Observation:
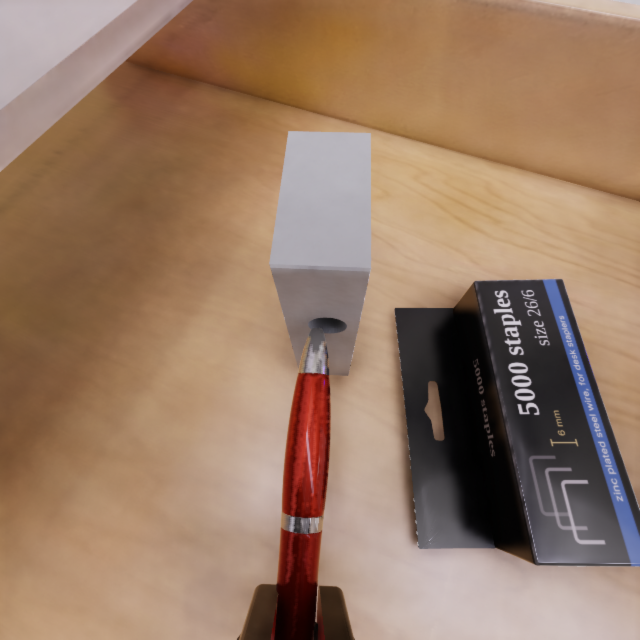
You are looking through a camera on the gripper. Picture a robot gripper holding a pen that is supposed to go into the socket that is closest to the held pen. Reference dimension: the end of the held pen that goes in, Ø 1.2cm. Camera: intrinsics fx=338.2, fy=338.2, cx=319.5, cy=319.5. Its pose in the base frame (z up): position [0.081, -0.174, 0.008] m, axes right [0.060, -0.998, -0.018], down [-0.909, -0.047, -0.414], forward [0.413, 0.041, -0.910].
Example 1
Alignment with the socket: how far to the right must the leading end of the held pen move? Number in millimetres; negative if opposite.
3.3
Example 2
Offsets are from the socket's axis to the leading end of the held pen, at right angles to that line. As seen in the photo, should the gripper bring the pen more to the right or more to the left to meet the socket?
It should bring it more to the right.
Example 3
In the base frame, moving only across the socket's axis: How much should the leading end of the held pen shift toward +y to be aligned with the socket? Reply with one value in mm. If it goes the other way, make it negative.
-3.2
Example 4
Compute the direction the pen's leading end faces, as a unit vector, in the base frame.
[0.99, -0.01, 0.12]
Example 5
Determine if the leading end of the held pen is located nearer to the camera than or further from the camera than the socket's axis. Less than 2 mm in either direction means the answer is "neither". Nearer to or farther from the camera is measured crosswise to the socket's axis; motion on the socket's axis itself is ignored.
nearer
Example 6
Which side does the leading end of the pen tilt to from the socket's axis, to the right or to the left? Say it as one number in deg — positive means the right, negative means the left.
1
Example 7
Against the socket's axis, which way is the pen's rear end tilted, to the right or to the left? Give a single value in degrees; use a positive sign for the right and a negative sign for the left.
-1
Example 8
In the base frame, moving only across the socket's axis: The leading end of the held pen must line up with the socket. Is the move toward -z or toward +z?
-z
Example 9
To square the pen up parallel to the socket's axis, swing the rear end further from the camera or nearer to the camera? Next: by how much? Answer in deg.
7° nearer
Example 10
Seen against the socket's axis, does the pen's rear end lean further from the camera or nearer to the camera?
further
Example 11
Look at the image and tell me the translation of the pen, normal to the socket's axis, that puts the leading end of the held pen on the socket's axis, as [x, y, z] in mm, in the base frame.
[0.0, -3.2, -3.5]
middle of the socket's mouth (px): [327, 325]
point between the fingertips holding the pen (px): [296, 632]
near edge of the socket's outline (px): [328, 317]
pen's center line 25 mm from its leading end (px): [311, 408]
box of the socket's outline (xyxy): [307, 317, 347, 333]
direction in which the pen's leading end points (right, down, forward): [0.07, -0.95, 0.30]
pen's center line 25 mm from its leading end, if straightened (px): [311, 407]
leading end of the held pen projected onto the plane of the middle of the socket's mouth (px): [317, 321]
